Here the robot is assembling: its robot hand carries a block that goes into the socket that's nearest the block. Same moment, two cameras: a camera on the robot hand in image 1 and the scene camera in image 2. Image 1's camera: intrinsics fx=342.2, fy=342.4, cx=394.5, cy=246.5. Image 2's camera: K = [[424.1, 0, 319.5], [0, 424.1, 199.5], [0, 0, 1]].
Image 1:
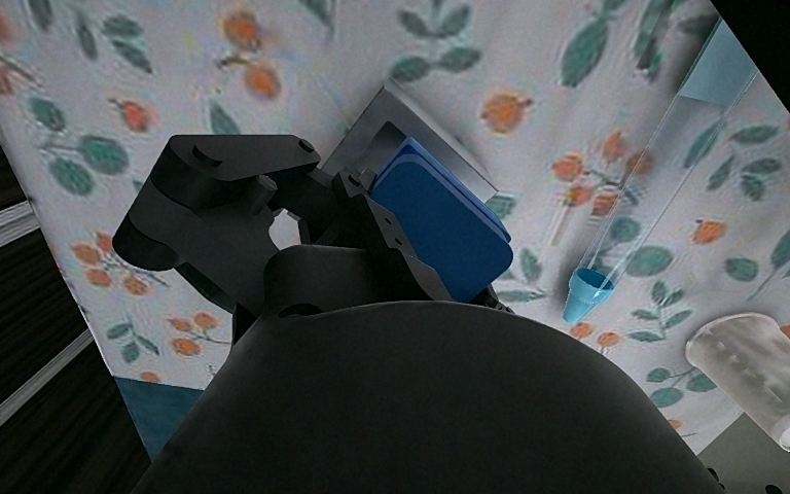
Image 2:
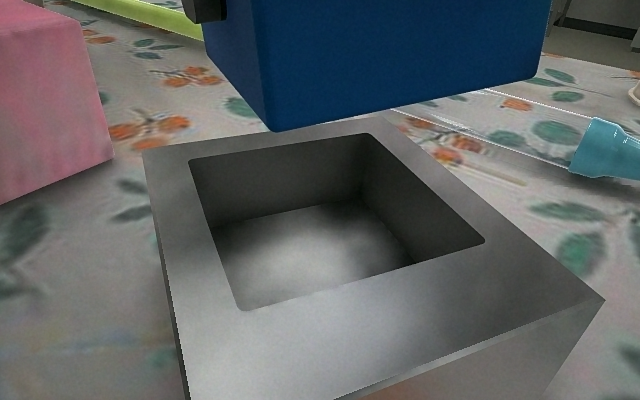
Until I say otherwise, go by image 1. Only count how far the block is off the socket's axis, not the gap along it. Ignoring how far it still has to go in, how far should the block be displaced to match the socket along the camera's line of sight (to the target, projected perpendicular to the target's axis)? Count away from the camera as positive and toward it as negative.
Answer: +0.9 mm

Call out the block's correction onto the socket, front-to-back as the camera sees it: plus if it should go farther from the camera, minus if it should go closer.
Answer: +0.9 mm

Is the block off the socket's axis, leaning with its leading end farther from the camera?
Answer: yes

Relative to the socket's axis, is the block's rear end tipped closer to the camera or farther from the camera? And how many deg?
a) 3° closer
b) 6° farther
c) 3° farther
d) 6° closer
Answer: d

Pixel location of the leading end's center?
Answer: (414, 220)

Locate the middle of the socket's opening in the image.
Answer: (395, 196)

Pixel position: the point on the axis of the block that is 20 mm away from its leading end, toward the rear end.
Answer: (414, 234)

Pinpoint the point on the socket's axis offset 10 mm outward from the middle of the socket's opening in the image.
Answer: (394, 202)

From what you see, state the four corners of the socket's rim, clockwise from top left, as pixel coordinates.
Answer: (387, 119), (470, 192), (400, 258), (322, 200)

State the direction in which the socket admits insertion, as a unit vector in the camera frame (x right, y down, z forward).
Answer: [0.05, -0.51, 0.86]

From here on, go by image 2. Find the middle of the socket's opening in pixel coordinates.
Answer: (322, 197)

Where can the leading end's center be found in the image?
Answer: (350, 67)

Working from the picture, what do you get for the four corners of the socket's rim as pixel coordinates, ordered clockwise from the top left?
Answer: (186, 159), (369, 131), (489, 242), (237, 315)

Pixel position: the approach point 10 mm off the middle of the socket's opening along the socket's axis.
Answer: (324, 167)

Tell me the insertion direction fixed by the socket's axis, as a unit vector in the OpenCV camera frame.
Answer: [-0.06, 0.81, 0.59]

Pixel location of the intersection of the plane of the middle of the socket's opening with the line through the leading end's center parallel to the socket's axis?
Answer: (339, 176)

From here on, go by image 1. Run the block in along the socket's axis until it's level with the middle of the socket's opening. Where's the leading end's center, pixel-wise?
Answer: (414, 196)
